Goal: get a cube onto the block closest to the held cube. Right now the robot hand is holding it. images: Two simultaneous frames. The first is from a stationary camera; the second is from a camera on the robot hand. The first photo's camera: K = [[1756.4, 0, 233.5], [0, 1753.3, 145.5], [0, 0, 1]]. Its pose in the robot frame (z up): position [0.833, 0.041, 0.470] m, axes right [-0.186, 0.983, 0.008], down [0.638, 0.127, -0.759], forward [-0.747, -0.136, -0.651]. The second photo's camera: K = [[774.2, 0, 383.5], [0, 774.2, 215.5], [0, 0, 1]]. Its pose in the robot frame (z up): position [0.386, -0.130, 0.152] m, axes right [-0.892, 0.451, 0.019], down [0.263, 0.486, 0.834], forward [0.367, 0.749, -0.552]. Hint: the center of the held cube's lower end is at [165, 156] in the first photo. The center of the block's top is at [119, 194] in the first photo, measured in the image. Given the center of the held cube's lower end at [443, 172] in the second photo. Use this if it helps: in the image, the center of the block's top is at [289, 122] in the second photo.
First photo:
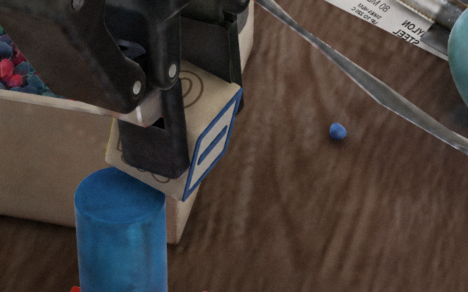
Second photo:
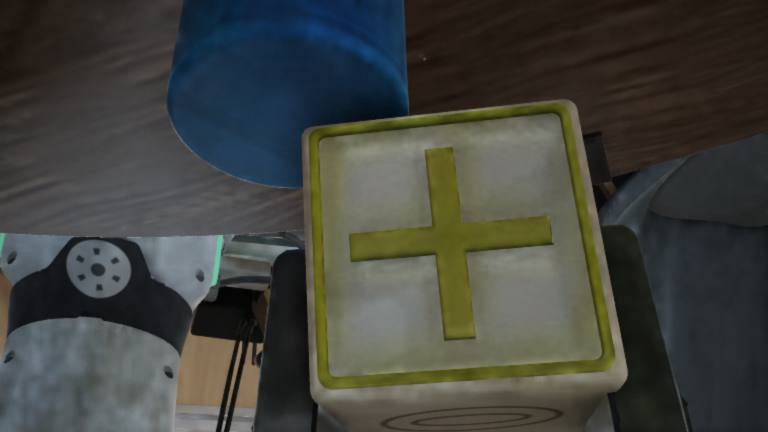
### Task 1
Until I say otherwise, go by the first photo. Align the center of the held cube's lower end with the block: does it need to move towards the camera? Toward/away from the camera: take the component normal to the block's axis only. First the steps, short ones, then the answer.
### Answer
The first photo: leading end at [165, 156], block at [119, 194]
The second photo: leading end at [443, 172], block at [289, 122]
Let g be the gap along the axis, d the offset away from the first photo's camera, and s the offset to the right in the first photo
s ≈ 15.1 mm
In the first photo it looks 11.7 mm out along the axis: 0.74 g + 0.67 d - 0.01 s = 11.7
In the second photo it looks 4.6 mm out along the axis: 0.76 g - 0.49 d + 0.42 s = 4.6
Solving: g = 5.3 mm, d = 11.8 mm
Final answer: yes

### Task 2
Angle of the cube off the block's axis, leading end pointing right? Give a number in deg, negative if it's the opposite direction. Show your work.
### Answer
Leading end at [165, 156]
10 mm back along its center line: [168, 135]
If it were straight, that would be at [164, 133]
The difference has a component of 3.9 px right
At about 3.11 px/mm, that's 3.9 / 3.11 = 1.3 mm
Its back end leans asin(1.3 / 10) = 7° that way, so its leading end points left
Final answer: -7

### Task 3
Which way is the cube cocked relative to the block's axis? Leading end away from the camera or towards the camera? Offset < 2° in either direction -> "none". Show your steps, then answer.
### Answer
Leading end at [165, 156]
10 mm back along its center line: [168, 135]
If it were straight, that would be at [164, 133]
The difference has a component of 1.9 px towards the camera
At about 2.01 px/mm, that's 1.9 / 2.01 = 0.9 mm
Its back end leans asin(0.9 / 10) = 5° that way, so its leading end points away from the camera
Final answer: away

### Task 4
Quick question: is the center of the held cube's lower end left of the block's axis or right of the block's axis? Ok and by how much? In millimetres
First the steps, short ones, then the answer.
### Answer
Leading end at [165, 156], block at [119, 194]
Gap along the axis ≈ 5.3 mm
Pushed straight on, it lands at [165, 168]
Its miss has a component of 46.6 px right
Scale that way ≈ 3.09 px/mm
Offset = 46.6 / 3.09 = 15.1 mm
Final answer: right, 15.1 mm
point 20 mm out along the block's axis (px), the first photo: [117, 147]
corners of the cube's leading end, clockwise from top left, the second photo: [296, 118], [577, 90], [556, 213], [347, 231]
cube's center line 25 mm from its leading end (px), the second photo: [458, 374]
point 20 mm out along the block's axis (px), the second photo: [280, 263]
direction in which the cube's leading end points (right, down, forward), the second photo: [-0.03, -0.91, 0.41]
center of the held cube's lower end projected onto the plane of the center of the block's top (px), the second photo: [440, 138]

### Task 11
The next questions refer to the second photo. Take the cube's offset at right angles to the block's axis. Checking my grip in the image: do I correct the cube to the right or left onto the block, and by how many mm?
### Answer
Left, 18.9 mm

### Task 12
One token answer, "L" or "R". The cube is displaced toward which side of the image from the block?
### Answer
R
